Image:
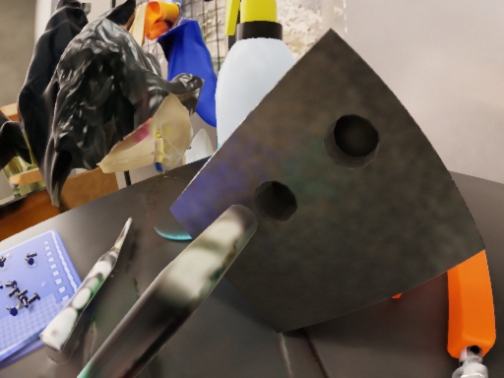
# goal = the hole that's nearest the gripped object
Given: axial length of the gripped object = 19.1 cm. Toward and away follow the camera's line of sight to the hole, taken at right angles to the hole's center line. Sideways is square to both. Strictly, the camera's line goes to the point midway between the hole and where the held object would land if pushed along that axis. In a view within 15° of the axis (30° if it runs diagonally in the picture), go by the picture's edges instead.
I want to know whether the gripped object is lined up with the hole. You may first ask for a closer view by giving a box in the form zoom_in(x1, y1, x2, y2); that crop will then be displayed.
zoom_in(100, 140, 290, 330)
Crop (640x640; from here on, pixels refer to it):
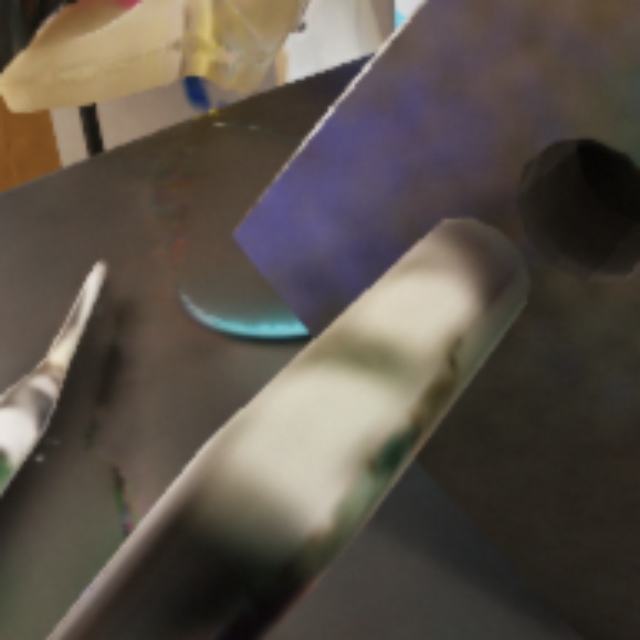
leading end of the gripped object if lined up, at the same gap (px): x=501, y=298
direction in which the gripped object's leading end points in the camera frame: [0.44, -0.43, 0.79]

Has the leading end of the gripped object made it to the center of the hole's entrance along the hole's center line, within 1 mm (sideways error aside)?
no
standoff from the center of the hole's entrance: 19 mm
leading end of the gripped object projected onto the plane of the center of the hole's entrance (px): x=566, y=189
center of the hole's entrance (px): x=587, y=213
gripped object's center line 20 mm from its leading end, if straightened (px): x=341, y=387
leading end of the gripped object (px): x=476, y=269
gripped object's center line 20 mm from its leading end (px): x=350, y=406
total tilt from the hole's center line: 5 degrees
